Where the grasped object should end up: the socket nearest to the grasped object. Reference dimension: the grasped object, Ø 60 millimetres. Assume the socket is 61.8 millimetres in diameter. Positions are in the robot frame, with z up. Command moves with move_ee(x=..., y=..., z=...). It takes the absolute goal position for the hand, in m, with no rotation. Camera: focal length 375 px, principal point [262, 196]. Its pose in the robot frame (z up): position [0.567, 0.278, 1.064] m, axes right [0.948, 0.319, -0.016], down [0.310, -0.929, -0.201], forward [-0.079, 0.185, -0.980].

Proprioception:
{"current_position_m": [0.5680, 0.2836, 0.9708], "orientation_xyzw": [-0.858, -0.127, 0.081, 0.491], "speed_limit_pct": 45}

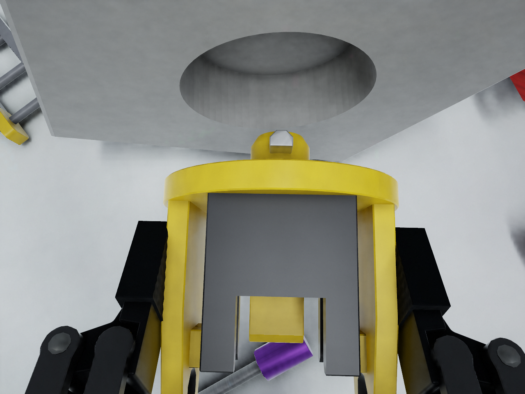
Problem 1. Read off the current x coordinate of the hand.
0.5680 m
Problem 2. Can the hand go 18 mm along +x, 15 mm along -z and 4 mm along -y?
move_ee(x=0.5860, y=0.2796, z=0.9558)
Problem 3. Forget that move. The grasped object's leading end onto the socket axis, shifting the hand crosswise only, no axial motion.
move_ee(x=0.5685, y=0.2838, z=0.9566)
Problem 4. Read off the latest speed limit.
45%
